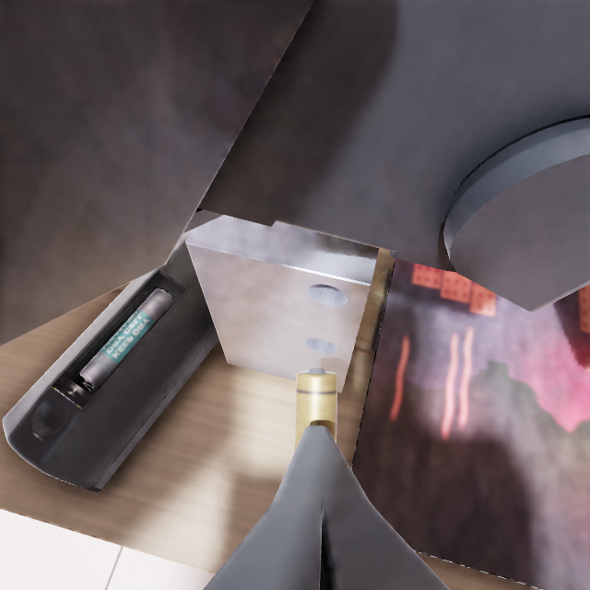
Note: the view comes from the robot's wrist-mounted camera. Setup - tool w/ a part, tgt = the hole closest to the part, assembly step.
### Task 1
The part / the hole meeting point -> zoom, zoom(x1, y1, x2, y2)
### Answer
zoom(230, 250, 430, 450)
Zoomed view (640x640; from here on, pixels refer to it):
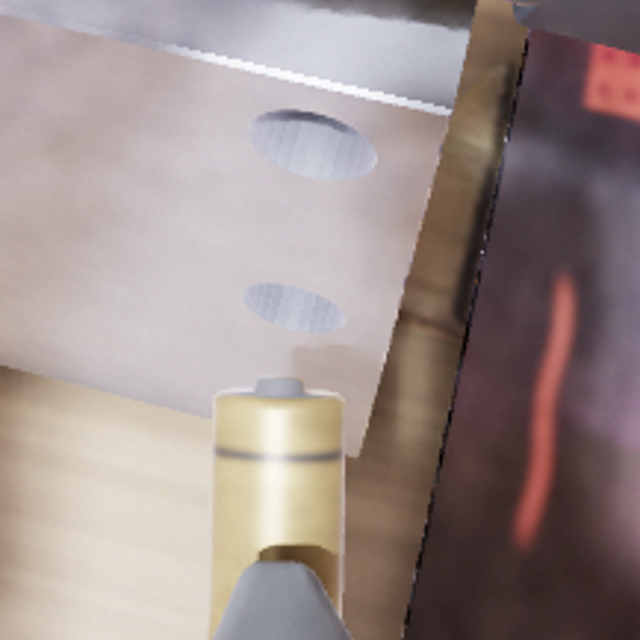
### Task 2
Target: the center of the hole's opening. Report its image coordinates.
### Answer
[311, 146]
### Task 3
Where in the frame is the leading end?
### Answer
[279, 378]
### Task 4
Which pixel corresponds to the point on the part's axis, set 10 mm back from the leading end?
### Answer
[277, 509]
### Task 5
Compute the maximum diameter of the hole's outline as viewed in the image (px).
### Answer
132 px
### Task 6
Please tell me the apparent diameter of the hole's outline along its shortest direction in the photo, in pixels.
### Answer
64 px
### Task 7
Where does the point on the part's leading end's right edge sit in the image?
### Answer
[344, 380]
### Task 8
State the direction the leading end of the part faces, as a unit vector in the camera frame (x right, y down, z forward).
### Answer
[0.03, -1.00, 0.07]
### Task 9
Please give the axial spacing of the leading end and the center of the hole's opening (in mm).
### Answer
20.0 mm
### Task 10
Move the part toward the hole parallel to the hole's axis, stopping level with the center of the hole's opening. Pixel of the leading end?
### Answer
[337, 159]
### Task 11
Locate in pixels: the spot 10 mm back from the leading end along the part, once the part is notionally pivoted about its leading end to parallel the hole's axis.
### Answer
[247, 501]
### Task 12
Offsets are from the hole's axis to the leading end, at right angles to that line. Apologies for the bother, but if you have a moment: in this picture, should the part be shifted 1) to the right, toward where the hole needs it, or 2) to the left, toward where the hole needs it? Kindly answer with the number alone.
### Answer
2
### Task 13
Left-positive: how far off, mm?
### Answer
-2.3 mm
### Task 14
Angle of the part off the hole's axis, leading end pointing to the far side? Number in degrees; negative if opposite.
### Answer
-24.9
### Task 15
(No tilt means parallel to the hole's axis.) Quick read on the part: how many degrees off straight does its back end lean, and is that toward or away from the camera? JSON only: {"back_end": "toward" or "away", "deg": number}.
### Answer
{"back_end": "away", "deg": 24.9}
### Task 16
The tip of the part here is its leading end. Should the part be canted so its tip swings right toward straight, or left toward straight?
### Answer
Right
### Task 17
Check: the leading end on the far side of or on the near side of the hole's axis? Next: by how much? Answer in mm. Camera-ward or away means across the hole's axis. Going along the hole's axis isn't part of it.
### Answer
Far side, 1.0 mm
